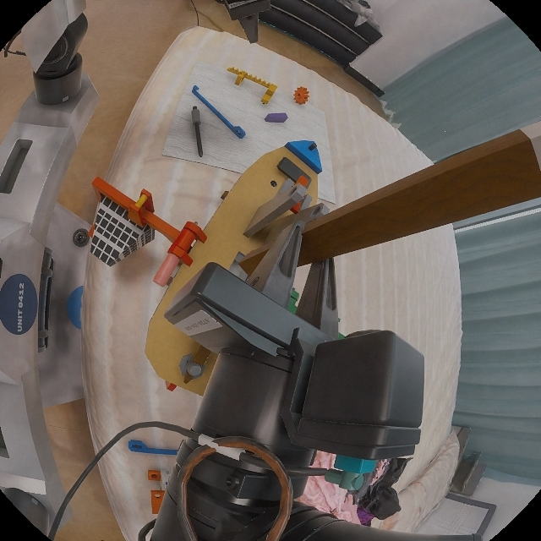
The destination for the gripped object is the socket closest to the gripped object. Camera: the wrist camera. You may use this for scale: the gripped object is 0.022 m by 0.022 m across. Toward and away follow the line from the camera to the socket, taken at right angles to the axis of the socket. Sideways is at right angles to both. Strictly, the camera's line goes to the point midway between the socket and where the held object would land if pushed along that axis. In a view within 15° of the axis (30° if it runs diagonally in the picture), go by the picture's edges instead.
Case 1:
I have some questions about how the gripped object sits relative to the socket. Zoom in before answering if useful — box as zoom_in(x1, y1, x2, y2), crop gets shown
zoom_in(200, 210, 300, 310)
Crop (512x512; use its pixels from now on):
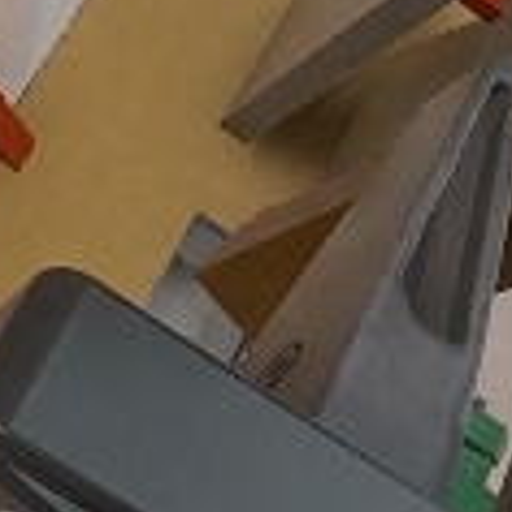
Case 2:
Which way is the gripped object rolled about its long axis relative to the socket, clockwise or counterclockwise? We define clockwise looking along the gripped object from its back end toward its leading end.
clockwise
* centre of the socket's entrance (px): x=211, y=300
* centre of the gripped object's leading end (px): x=260, y=281
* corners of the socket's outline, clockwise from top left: x=198, y=211, x=286, y=270, x=224, y=390, x=131, y=331
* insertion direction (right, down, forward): [-0.49, 0.15, 0.86]
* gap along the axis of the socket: 26.6 mm
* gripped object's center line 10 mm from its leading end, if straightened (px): x=282, y=272
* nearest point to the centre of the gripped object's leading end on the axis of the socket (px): x=262, y=278
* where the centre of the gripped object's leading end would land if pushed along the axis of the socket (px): x=209, y=302
